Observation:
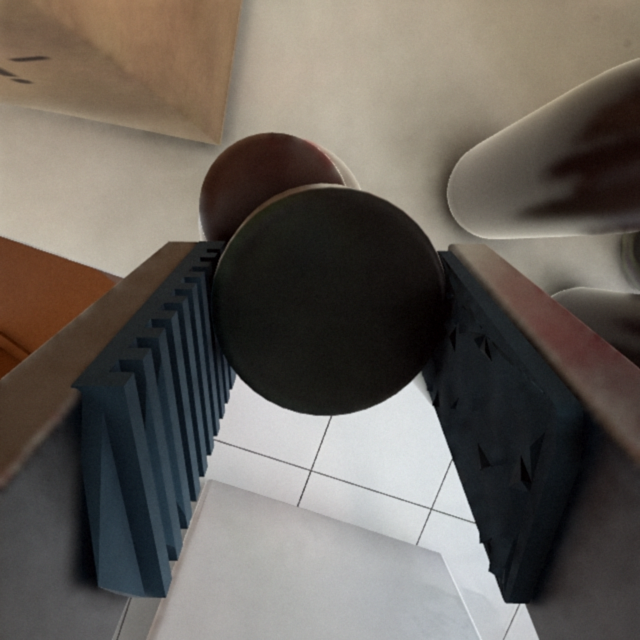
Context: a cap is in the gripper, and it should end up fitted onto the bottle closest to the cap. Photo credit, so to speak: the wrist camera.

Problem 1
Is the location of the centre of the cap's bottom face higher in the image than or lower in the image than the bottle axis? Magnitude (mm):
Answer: lower, 12.2 mm
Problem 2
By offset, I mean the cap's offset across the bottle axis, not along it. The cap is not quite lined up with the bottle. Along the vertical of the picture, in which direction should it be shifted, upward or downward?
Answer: Upward
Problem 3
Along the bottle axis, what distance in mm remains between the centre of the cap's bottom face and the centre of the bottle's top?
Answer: Unclear from nearly end-on: roughly 0 to 7 mm. A look from the side would help.
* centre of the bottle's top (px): [272, 209]
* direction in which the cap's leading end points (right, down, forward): [-0.08, -0.30, 0.95]
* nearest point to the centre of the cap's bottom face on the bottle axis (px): [271, 207]
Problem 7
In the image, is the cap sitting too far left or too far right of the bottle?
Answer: Right
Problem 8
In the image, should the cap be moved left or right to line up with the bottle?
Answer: Left
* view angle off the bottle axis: 6 deg
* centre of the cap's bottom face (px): [322, 285]
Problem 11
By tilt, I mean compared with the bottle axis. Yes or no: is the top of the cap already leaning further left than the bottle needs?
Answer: no
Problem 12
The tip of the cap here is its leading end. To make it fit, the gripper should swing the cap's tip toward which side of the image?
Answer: Right
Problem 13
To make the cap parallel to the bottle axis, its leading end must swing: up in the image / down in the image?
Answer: down
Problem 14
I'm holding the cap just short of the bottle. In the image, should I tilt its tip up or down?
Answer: Down
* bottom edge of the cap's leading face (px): [321, 375]
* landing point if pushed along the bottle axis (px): [321, 283]
